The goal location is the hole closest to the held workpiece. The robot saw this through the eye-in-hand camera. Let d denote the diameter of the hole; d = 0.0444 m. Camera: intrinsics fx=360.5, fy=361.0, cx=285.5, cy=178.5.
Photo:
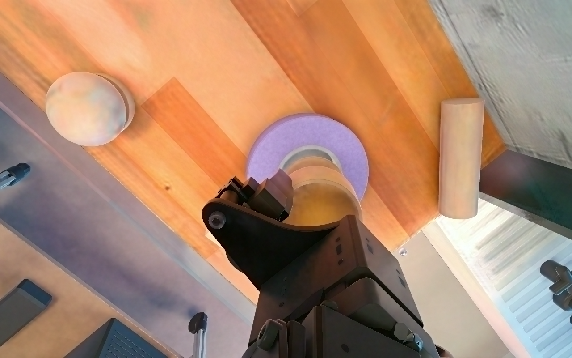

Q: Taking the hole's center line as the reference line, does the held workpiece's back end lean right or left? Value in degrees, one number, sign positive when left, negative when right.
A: +11.6

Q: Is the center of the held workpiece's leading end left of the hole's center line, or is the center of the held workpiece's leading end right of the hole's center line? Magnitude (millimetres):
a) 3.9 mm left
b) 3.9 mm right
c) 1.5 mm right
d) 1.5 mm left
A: a

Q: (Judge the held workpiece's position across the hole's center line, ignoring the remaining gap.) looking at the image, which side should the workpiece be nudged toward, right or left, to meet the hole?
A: right

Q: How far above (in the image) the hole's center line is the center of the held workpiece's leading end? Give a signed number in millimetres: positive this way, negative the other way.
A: +2.2
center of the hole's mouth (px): [309, 178]
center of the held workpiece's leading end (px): [312, 188]
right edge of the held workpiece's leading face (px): [345, 188]
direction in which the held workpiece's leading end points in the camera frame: [0.03, -0.29, 0.96]
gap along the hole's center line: 25.7 mm
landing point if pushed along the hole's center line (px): [304, 176]
